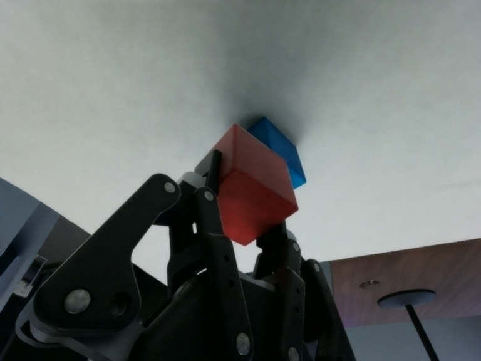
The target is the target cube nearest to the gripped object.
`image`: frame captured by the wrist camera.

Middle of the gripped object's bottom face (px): (239, 164)
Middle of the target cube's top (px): (266, 182)
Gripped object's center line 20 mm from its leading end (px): (240, 181)
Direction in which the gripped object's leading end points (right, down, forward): [-0.01, -0.66, 0.75]
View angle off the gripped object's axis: 37°
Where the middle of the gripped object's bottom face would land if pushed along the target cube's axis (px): (239, 160)
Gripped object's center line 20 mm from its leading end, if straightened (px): (240, 183)
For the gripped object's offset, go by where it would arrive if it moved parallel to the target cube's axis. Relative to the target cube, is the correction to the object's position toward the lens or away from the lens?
Away from the lens
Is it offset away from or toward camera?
Toward
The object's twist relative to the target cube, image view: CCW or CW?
CCW
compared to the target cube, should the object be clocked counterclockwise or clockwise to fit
clockwise
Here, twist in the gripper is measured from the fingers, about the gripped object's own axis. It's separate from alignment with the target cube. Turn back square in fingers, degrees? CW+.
+2°
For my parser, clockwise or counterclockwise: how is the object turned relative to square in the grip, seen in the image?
counterclockwise
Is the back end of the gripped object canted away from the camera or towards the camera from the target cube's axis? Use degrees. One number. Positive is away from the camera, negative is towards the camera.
-5
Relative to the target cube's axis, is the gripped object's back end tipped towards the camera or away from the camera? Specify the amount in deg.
5° towards
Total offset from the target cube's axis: 33.4 mm
